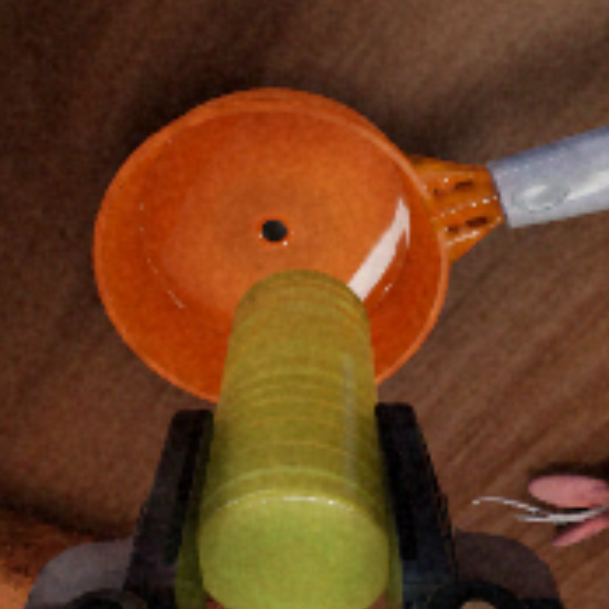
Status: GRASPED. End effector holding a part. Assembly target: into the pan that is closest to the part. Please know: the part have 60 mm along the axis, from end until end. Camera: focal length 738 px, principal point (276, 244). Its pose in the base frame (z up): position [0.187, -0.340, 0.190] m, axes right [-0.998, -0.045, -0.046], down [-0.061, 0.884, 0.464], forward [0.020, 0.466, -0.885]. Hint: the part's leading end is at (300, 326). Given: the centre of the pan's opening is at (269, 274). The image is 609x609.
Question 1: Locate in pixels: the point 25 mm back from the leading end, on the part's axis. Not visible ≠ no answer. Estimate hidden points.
(297, 403)

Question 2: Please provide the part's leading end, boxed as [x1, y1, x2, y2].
[232, 267, 369, 380]

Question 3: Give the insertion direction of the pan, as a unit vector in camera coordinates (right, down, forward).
[0.05, -0.46, 0.88]

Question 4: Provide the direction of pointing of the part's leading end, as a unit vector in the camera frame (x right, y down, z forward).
[0.05, -0.47, 0.88]

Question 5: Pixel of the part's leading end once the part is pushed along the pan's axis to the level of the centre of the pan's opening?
(302, 262)

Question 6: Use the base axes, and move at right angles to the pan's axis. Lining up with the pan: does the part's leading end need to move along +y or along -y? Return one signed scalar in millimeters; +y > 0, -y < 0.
4

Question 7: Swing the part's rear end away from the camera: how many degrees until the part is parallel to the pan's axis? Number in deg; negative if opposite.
-1

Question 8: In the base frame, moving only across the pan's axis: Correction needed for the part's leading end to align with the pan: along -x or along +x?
+x

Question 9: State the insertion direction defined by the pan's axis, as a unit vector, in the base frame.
[0.00, 0.00, -1.00]

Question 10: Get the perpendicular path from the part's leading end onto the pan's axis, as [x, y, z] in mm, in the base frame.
[8.1, 3.9, 0.0]

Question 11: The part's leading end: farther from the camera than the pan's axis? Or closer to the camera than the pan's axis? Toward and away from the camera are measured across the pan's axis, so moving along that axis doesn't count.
closer

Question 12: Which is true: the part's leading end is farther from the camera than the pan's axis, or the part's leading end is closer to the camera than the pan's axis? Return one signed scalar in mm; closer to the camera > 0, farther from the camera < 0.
4

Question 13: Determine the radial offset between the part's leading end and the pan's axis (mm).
9
